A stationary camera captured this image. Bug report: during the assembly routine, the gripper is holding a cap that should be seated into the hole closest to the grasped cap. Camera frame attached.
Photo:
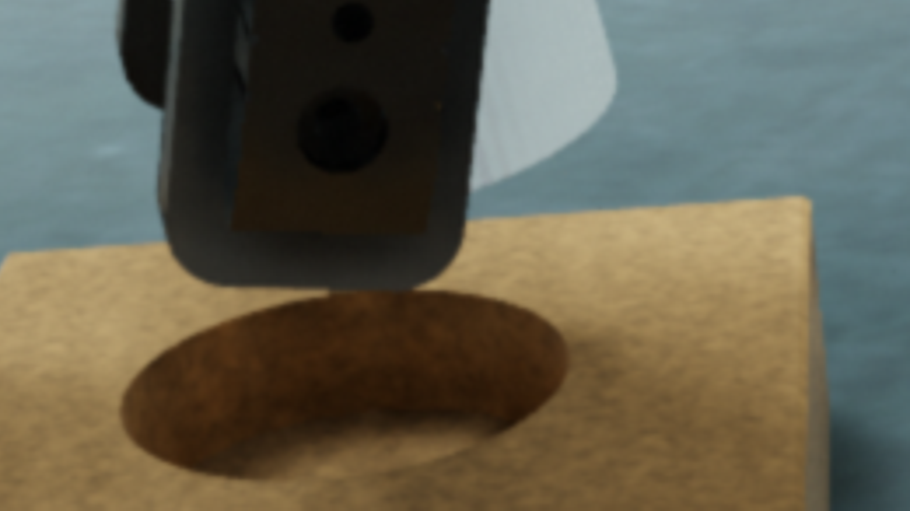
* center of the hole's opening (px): (344, 379)
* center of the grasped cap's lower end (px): (422, 131)
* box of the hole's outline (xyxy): [120, 289, 568, 481]
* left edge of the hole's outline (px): (119, 410)
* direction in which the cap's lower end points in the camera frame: [0.26, 0.91, 0.32]
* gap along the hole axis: 20 mm
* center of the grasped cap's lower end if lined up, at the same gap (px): (313, 151)
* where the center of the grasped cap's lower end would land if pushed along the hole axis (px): (451, 359)
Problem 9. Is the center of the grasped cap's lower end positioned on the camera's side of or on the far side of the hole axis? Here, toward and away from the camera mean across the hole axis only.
far side
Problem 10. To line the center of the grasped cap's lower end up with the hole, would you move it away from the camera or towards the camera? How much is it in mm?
towards, 1 mm
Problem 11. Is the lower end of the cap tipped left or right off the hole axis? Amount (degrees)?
right, 8°
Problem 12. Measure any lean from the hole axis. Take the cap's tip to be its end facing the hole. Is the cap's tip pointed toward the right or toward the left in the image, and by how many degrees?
Toward the right, 8°
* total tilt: 8°
